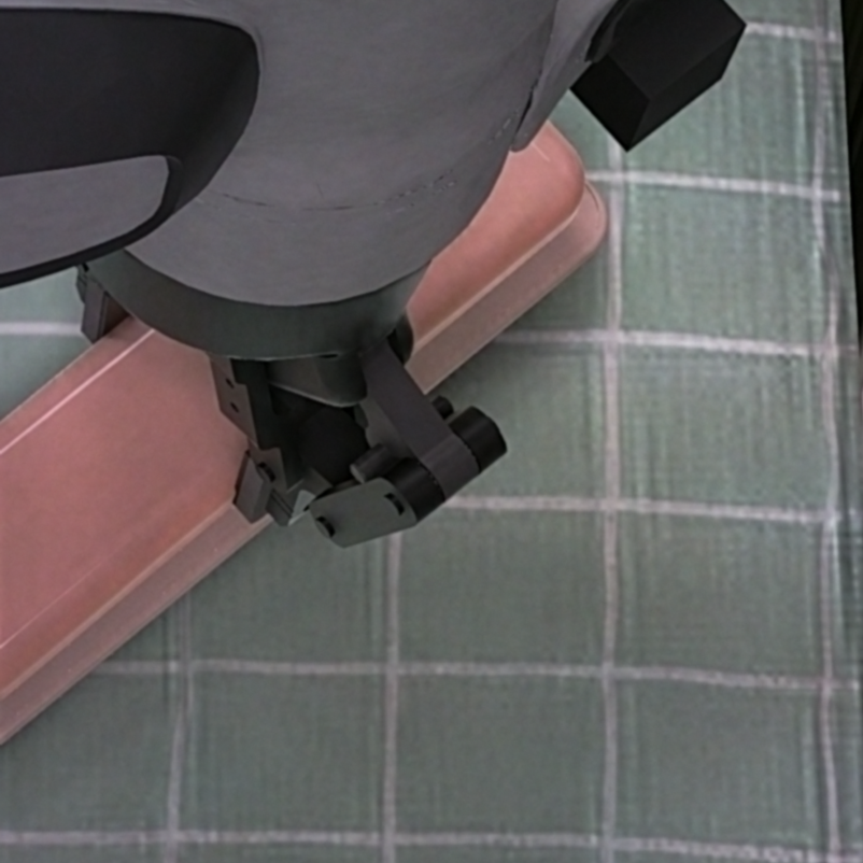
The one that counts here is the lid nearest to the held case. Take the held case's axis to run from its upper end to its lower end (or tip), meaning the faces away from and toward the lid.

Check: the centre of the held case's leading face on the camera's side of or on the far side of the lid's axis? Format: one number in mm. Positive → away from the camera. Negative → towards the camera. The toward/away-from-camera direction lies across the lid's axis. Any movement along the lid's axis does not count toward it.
1.4

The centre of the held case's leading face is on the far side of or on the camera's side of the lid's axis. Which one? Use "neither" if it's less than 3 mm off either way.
neither

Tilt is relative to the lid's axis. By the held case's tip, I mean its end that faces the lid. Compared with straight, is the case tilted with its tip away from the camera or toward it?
It's tilted with its tip away from the camera.

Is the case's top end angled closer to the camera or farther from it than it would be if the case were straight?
It's angled closer to the camera.

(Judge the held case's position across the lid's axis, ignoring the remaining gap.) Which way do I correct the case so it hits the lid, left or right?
right

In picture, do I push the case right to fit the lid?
Yes

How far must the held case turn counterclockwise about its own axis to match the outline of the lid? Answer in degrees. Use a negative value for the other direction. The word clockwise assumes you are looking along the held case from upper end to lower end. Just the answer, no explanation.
0
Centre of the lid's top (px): (231, 422)
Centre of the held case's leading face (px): (205, 400)
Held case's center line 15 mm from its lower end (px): (202, 384)
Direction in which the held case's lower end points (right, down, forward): [-0.04, 0.22, 0.97]
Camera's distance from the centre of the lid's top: 96.9 cm
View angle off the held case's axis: 14 degrees
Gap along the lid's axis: 13.1 mm
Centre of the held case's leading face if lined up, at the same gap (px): (229, 404)
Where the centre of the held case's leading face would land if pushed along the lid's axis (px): (207, 418)
